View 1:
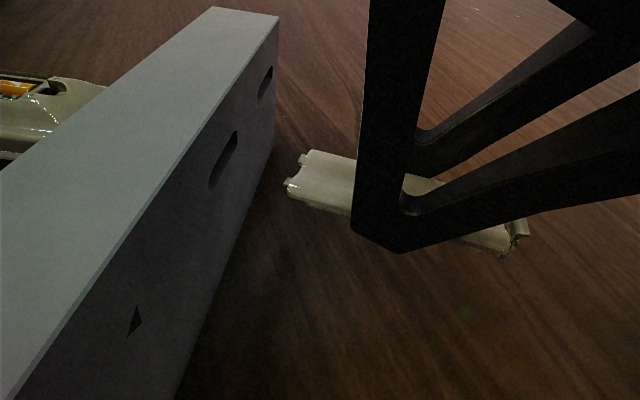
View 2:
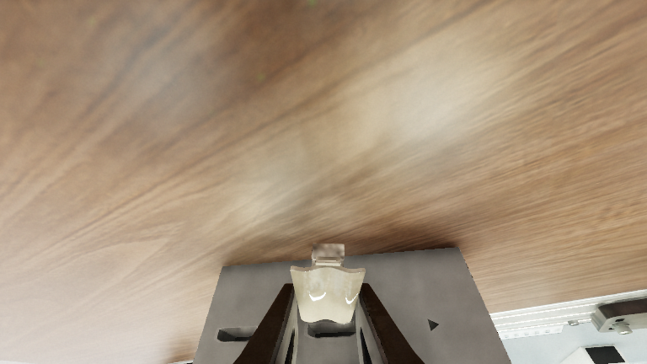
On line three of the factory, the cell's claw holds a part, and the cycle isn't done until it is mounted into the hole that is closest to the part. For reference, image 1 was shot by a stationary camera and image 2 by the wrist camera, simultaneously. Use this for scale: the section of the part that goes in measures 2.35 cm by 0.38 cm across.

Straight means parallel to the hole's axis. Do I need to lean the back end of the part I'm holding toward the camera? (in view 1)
No.
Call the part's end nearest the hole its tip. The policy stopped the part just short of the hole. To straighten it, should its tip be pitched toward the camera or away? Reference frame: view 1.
Its tip should be pitched toward the camera.
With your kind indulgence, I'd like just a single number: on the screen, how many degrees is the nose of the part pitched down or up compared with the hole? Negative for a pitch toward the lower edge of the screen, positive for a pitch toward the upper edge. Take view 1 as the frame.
+6°
